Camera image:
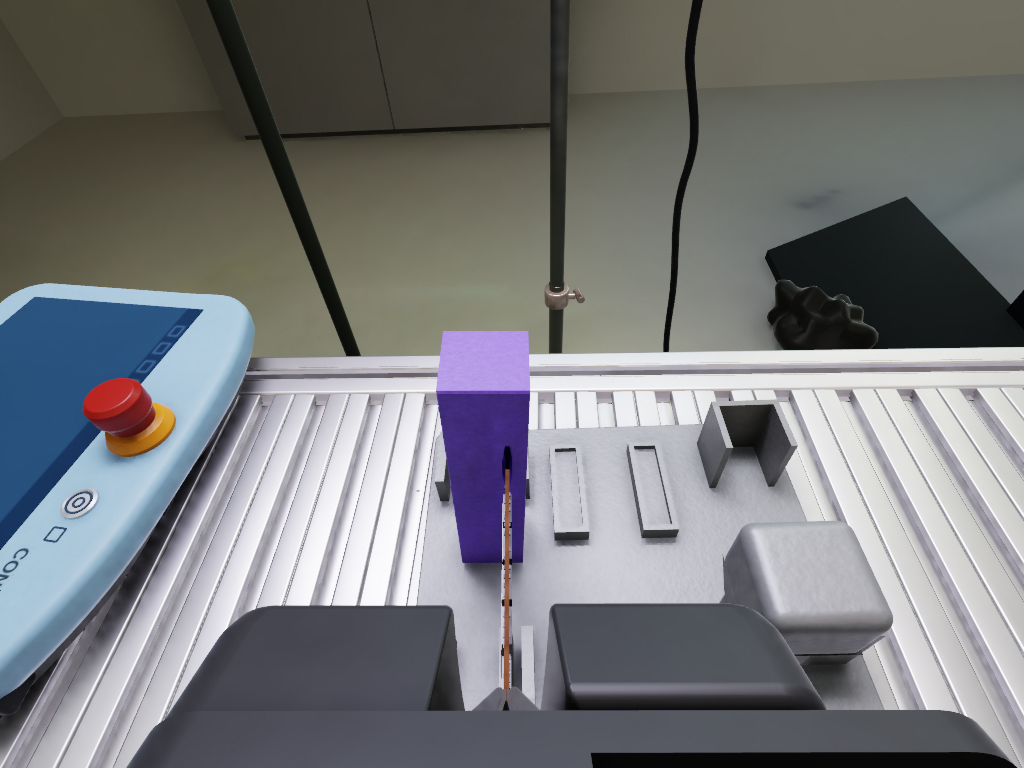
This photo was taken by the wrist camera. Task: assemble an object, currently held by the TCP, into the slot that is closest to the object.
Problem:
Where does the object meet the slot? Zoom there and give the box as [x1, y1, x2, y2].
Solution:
[330, 370, 700, 740]
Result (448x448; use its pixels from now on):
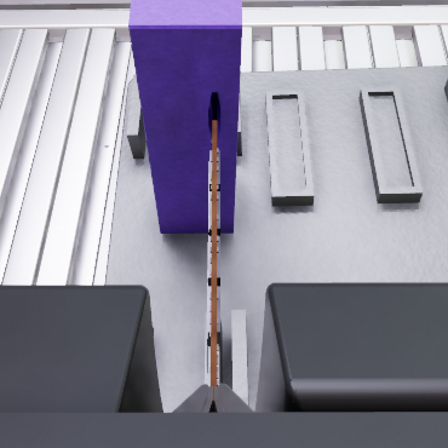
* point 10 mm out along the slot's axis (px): (214, 145)
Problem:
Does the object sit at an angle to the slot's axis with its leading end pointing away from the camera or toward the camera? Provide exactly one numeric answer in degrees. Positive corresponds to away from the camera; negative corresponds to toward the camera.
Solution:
0
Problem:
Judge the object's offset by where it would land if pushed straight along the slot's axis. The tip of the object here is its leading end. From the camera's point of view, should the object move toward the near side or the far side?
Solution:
Toward the far side.
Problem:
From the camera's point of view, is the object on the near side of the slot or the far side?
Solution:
The near side.
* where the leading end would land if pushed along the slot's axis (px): (215, 112)
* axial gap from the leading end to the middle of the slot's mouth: 13 mm
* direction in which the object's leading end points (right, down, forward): [0.00, -0.74, 0.68]
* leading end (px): (214, 147)
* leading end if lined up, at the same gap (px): (214, 153)
